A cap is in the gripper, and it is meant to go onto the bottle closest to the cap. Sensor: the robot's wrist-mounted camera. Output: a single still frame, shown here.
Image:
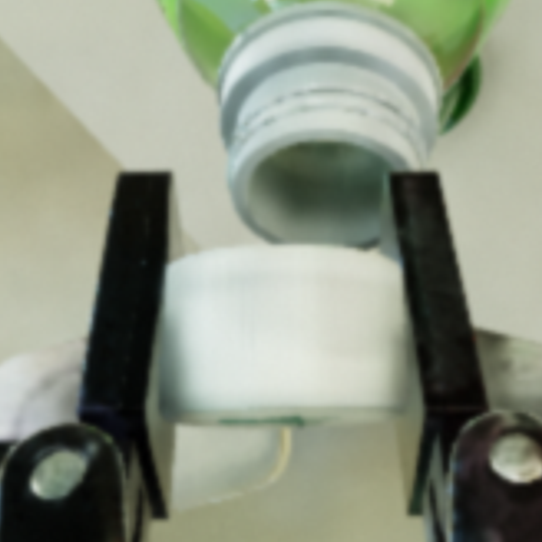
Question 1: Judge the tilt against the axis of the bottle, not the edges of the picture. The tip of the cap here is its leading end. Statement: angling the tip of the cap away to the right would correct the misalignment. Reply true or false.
true
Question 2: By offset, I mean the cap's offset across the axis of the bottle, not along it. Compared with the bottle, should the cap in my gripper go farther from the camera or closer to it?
It should go farther from the camera.
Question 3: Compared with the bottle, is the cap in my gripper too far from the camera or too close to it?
It's too close to the camera.
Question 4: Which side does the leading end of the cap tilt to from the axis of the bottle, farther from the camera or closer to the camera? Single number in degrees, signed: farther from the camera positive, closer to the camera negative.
-24.6
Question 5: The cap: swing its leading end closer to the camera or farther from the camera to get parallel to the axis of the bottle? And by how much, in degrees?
24.6° farther
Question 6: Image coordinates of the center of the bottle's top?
(325, 198)
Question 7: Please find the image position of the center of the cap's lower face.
(282, 274)
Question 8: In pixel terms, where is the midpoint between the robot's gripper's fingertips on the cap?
(281, 224)
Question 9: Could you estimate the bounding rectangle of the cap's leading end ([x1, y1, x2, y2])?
[156, 240, 407, 299]
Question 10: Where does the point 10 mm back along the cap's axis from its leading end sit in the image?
(284, 357)
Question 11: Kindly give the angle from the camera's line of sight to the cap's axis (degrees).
76.6
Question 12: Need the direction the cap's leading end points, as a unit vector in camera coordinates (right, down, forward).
[-0.02, -0.97, 0.23]
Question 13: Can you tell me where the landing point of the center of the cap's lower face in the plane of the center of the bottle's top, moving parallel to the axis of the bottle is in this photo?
(289, 177)
